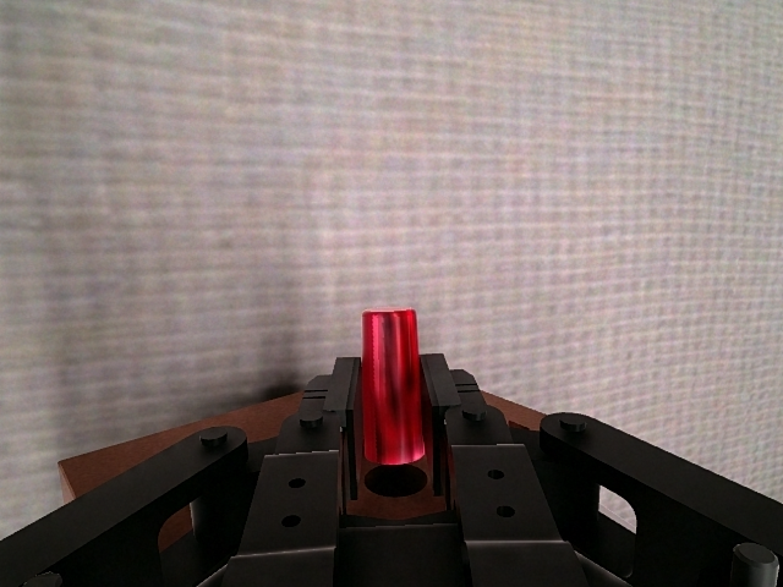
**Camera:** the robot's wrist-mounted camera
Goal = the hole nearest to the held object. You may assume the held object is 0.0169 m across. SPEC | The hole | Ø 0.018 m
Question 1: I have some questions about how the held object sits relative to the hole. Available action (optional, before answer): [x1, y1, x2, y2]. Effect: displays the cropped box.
[220, 247, 560, 587]
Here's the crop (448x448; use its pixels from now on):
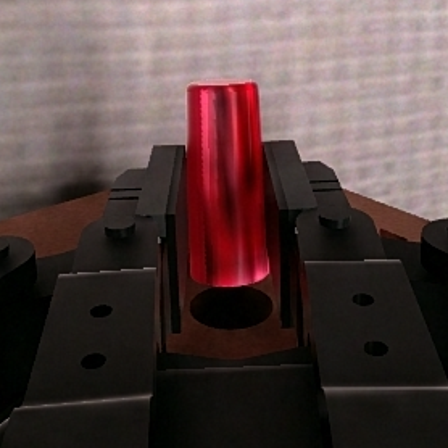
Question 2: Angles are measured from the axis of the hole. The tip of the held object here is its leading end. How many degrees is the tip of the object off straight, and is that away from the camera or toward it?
7°, toward the camera
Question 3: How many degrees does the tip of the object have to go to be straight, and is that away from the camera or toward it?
7°, away from the camera
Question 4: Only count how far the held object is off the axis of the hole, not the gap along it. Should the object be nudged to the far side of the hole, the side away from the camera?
No
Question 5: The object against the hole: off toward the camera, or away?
away
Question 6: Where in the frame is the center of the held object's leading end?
(229, 271)
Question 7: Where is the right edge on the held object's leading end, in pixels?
(269, 270)
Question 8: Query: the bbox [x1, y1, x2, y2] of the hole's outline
[189, 284, 273, 329]
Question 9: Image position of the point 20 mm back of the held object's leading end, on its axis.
(226, 180)
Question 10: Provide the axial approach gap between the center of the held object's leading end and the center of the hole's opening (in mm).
6.8
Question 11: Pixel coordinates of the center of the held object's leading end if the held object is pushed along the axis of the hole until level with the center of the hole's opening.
(230, 300)
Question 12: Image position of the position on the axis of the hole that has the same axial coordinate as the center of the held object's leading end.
(230, 276)
